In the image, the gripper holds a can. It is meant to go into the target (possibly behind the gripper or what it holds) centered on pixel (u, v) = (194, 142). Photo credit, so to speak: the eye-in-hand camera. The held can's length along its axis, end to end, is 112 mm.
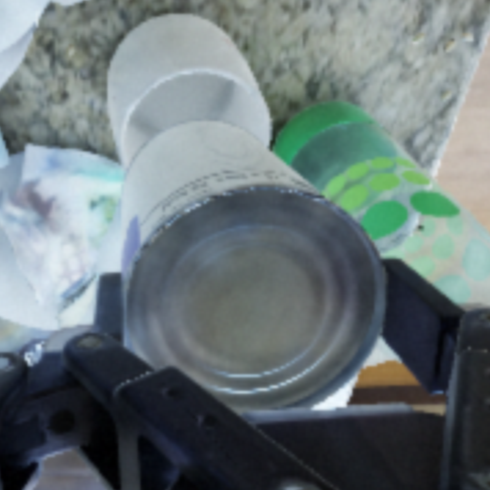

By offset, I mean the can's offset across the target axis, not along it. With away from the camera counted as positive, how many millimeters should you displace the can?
6 mm

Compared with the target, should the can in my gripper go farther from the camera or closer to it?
It should go farther from the camera.

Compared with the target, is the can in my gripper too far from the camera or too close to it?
It's too close to the camera.

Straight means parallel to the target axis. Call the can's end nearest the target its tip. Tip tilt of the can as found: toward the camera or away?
As found, the tip is tilted 15° away from the camera.

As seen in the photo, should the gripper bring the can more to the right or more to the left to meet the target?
It should bring it more to the right.
